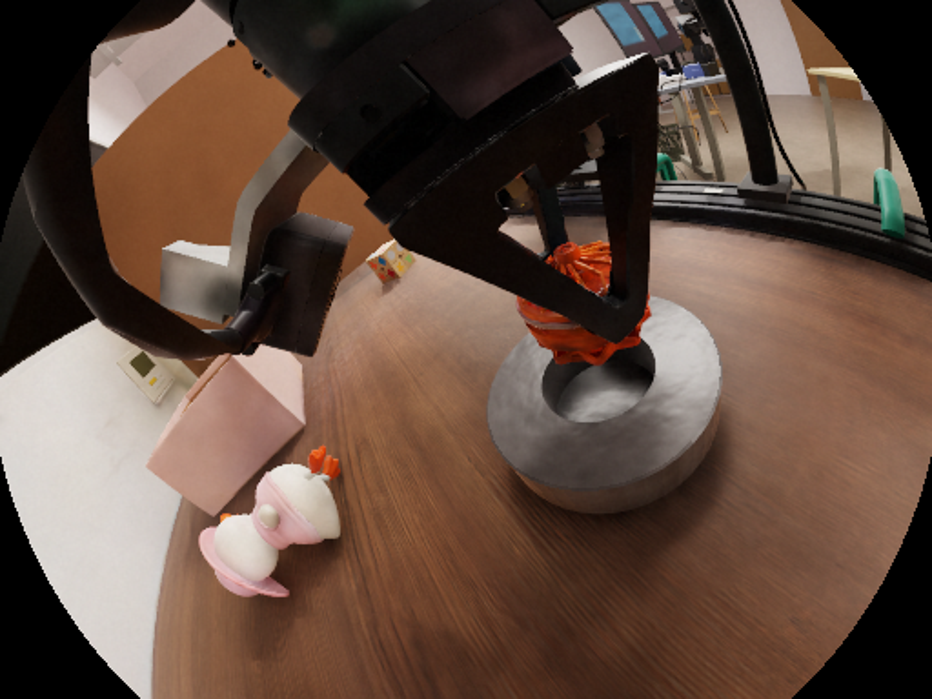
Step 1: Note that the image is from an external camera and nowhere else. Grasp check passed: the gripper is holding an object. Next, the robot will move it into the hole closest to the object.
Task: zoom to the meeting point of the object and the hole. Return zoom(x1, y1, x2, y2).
zoom(480, 250, 750, 520)
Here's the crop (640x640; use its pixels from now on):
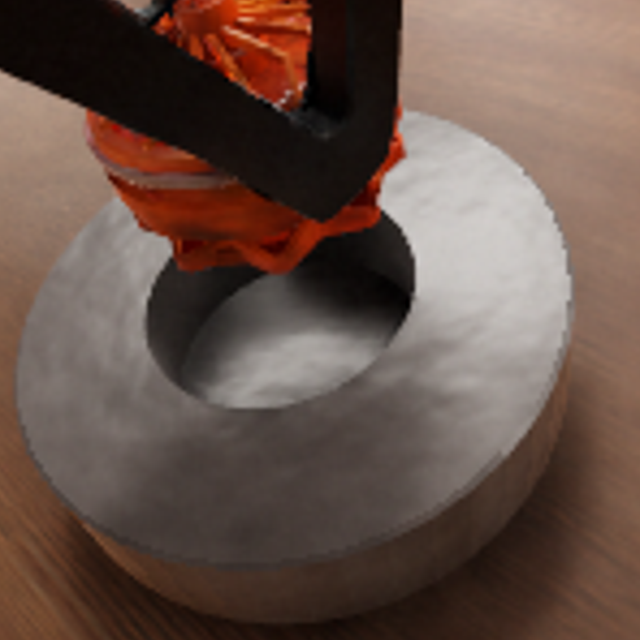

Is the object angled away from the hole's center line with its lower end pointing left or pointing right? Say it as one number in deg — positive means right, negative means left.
-1

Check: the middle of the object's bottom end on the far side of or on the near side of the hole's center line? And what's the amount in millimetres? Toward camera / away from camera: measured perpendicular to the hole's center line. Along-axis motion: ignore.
far side, 7.4 mm

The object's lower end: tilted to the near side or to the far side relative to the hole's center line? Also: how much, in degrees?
near side, 1°

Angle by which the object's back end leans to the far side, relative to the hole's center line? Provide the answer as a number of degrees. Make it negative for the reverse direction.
1

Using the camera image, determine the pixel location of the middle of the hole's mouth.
[276, 287]

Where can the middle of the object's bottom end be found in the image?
[268, 176]

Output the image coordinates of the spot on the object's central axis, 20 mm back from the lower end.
[234, 83]

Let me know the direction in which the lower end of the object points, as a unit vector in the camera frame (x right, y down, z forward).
[0.48, 0.71, 0.52]

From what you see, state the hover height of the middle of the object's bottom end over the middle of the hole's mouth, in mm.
19.3 mm

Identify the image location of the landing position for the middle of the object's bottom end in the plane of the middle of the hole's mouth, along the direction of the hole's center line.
[295, 250]

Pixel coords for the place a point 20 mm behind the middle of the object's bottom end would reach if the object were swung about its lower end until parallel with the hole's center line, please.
[233, 85]
